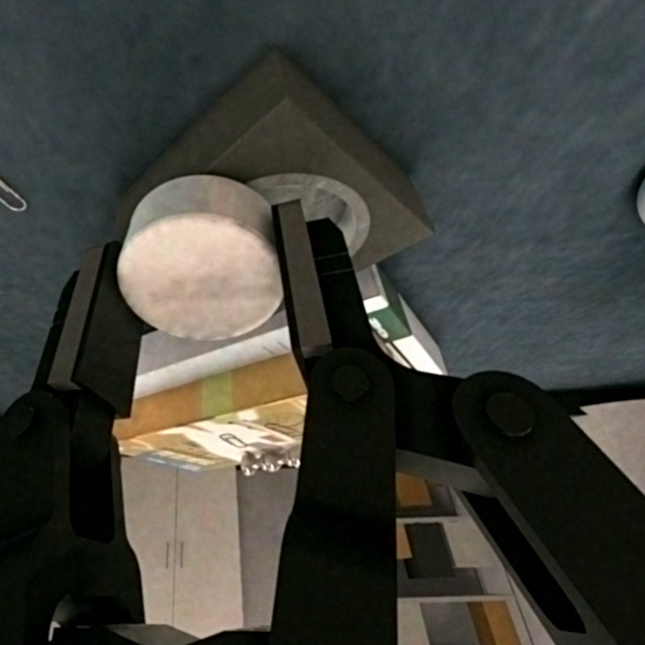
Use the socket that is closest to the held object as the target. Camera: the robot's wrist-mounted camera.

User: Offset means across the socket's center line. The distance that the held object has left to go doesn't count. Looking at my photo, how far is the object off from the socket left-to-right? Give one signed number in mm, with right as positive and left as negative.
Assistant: -21 mm

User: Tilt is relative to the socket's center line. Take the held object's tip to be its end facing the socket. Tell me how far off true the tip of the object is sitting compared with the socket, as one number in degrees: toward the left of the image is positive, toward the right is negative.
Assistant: -2.9°

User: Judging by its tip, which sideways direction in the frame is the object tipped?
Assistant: Right

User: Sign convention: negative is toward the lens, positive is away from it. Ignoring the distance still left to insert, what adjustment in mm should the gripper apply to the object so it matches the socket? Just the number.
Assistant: 8

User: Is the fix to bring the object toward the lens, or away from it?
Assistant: Away from the lens, 8 mm.

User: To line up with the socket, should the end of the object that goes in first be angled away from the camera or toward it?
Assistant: toward

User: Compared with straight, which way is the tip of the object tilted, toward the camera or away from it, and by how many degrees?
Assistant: Away from the camera, 13.5°
